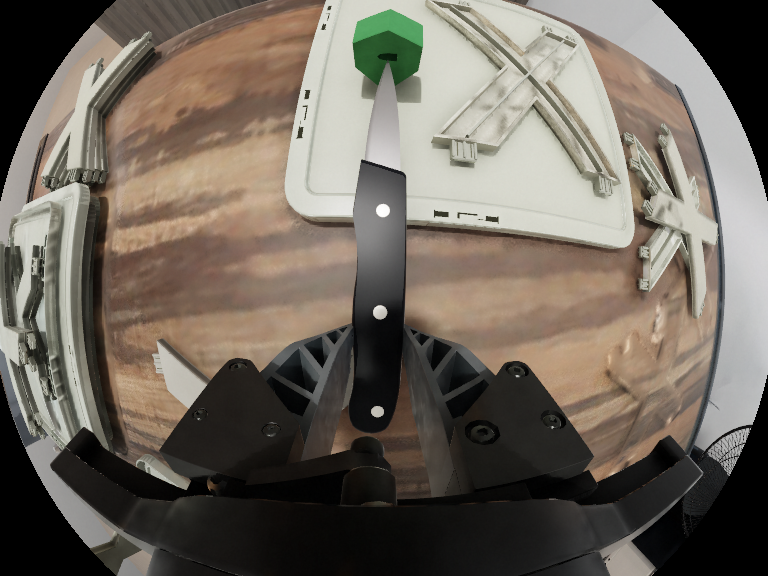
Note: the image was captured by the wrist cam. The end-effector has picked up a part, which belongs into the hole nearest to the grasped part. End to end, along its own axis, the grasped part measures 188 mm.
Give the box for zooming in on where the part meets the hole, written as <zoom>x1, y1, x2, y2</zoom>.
<zoom>320, 40, 420, 140</zoom>
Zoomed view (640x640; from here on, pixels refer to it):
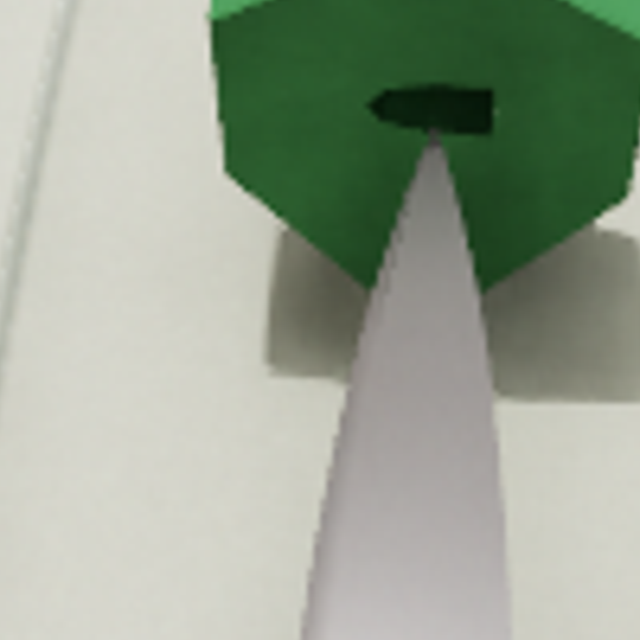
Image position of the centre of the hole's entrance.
(429, 108)
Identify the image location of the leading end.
(434, 131)
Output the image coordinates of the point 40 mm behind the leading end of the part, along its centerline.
(409, 484)
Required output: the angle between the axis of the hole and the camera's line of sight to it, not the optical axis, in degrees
43°
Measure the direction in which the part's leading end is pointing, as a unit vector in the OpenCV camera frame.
[0.05, -1.00, -0.04]
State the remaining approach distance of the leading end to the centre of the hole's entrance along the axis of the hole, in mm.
0 mm
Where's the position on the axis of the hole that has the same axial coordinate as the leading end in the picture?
(429, 112)
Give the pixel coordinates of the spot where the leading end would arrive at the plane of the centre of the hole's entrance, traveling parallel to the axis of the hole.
(434, 127)
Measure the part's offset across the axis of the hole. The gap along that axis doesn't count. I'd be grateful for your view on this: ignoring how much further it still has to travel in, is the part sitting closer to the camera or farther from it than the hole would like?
farther
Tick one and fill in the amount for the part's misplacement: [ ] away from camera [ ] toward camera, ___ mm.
Away from camera, 2 mm
